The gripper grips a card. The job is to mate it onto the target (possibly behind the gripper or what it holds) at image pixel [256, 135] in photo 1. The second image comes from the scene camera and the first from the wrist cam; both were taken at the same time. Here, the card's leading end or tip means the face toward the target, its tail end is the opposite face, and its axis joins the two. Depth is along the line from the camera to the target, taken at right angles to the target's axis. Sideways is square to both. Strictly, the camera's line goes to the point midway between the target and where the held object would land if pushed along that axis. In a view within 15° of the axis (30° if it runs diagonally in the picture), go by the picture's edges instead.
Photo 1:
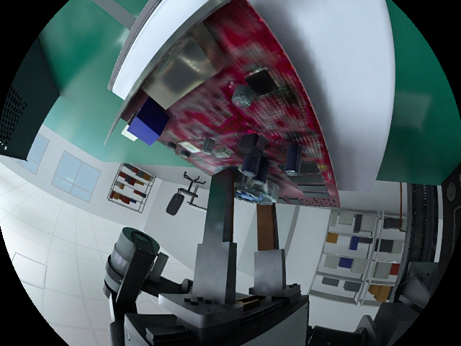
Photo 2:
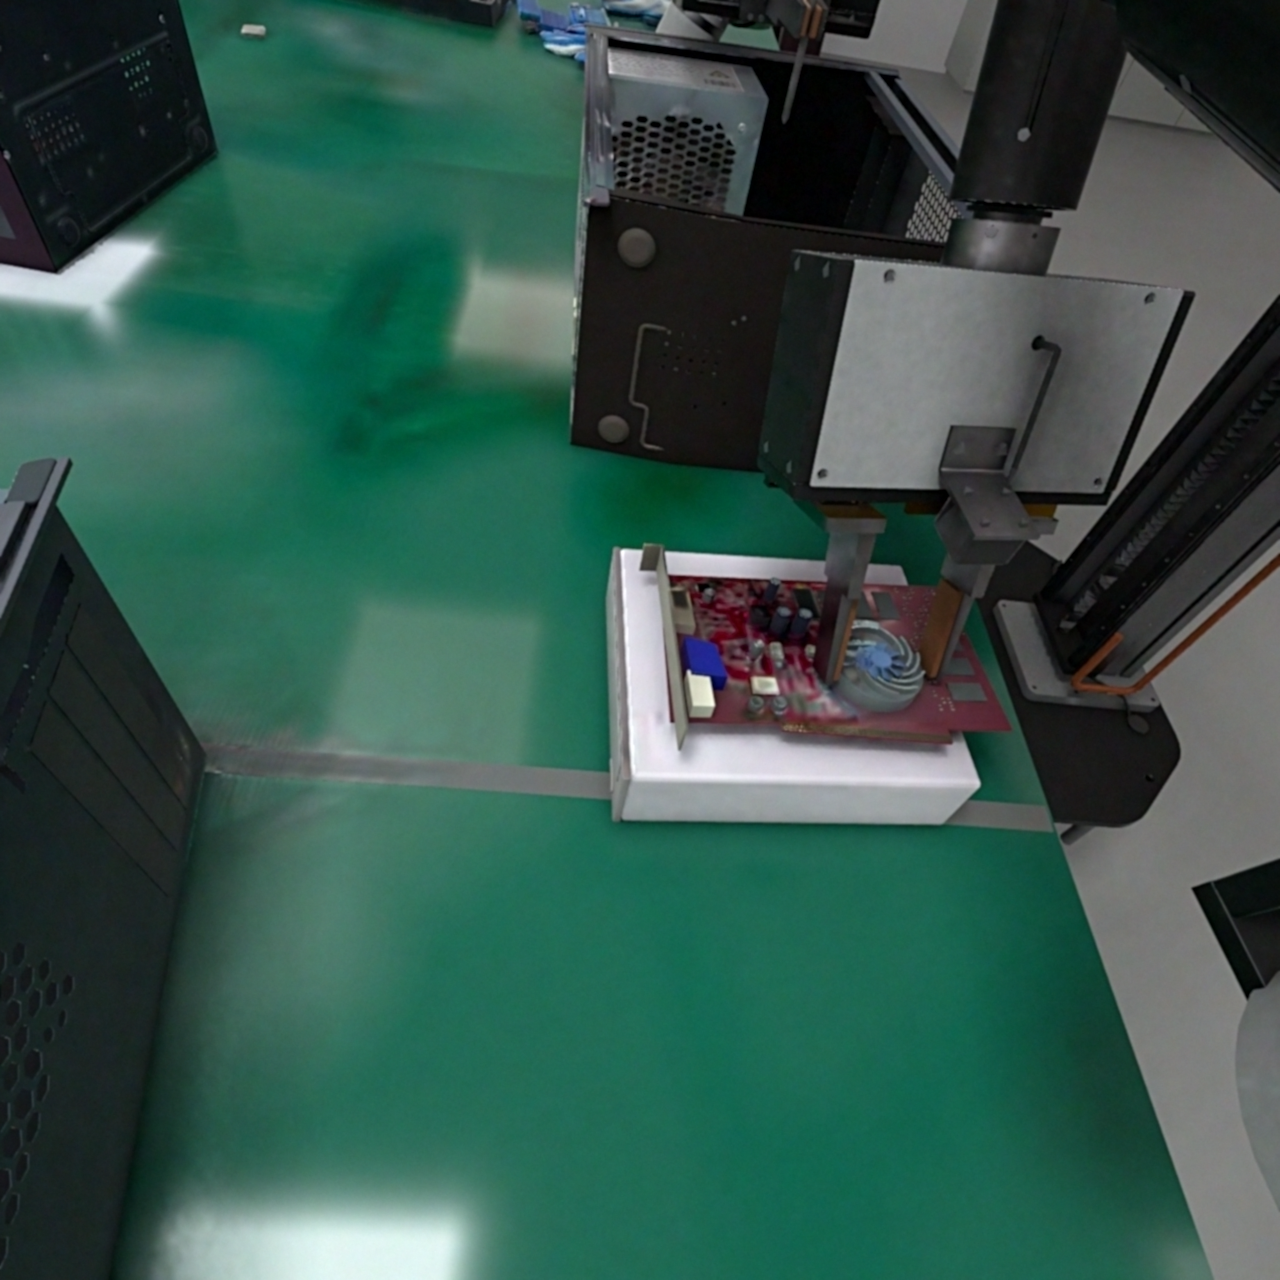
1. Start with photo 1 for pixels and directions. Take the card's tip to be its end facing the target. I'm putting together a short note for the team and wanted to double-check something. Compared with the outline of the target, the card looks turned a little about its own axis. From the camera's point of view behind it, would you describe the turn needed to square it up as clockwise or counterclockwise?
Clockwise
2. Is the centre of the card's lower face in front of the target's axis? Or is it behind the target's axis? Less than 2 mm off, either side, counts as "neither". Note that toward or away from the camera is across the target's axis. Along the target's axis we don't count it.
behind
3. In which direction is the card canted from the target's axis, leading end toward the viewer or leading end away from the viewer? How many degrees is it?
away, 1°
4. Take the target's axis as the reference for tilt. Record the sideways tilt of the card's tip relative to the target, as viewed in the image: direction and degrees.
Left, 2°
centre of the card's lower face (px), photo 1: [250, 167]
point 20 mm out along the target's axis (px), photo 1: [247, 166]
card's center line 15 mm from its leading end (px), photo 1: [244, 189]
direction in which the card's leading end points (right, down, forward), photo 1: [0.27, -0.91, 0.31]
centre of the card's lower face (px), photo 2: [820, 654]
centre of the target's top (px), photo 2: [782, 655]
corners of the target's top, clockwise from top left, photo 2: [613, 545], [901, 564], [982, 785], [622, 777]
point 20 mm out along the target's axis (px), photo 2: [793, 630]
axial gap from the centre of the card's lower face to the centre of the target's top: 13.6 mm
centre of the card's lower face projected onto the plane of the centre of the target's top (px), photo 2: [812, 670]
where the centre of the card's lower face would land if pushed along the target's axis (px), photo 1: [255, 149]
